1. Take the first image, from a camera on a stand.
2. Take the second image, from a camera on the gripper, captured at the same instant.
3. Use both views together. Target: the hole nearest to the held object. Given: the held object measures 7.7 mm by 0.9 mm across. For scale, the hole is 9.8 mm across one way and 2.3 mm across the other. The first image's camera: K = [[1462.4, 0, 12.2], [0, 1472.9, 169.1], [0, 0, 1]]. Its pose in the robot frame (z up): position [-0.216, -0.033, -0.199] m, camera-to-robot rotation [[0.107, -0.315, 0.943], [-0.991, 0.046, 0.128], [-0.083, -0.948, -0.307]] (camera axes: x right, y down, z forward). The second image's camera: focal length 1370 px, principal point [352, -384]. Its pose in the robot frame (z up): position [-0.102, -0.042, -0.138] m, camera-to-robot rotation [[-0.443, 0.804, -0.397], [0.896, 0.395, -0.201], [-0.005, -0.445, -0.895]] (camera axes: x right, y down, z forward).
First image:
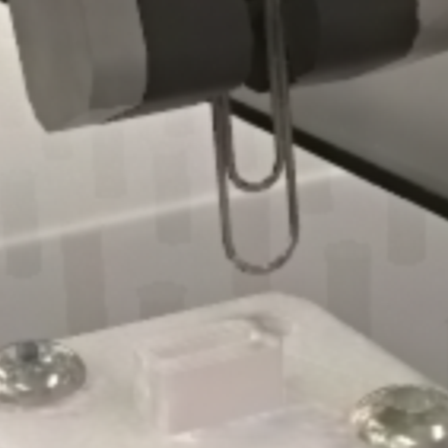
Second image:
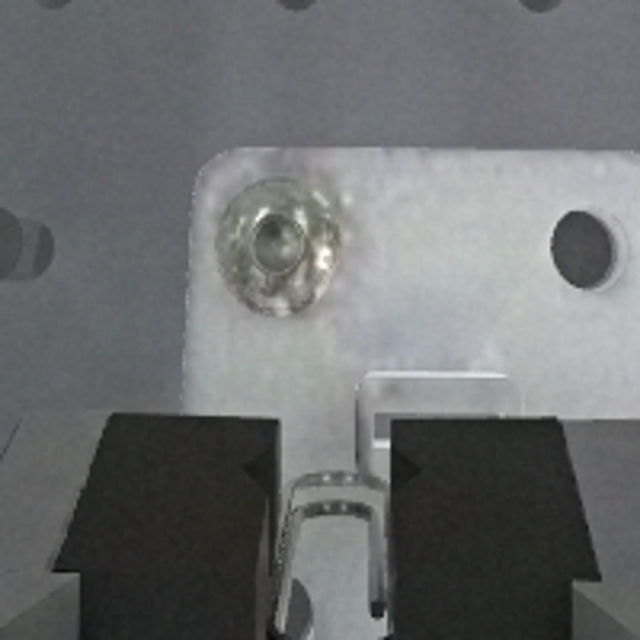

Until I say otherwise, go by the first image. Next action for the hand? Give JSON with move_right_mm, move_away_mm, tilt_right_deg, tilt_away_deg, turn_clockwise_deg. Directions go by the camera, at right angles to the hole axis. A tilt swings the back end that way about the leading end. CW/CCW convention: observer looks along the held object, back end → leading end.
{"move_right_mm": -5.3, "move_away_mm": -5.6, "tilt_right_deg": 2, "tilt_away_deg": -6, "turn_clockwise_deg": 0}
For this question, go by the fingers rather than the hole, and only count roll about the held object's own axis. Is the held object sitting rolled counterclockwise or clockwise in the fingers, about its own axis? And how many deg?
0°
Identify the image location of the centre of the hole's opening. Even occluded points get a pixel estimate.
[207, 342]
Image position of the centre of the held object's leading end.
[264, 274]
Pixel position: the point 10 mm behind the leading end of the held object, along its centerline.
[255, 166]
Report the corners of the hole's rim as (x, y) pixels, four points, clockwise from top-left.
[151, 349], [249, 326], [262, 335], [162, 359]
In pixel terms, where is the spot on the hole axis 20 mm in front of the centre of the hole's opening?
[197, 125]
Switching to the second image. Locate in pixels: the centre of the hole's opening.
[440, 431]
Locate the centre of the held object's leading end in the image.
[339, 477]
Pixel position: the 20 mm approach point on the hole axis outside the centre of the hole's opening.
[457, 460]
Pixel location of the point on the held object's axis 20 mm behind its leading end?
[332, 563]
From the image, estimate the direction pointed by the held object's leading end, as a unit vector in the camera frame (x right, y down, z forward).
[0.01, 0.35, 0.94]
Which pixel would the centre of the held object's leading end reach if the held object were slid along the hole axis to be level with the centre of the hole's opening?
[340, 470]
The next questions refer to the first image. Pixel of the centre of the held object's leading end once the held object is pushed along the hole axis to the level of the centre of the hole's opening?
[265, 315]
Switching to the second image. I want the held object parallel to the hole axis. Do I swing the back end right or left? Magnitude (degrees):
0°
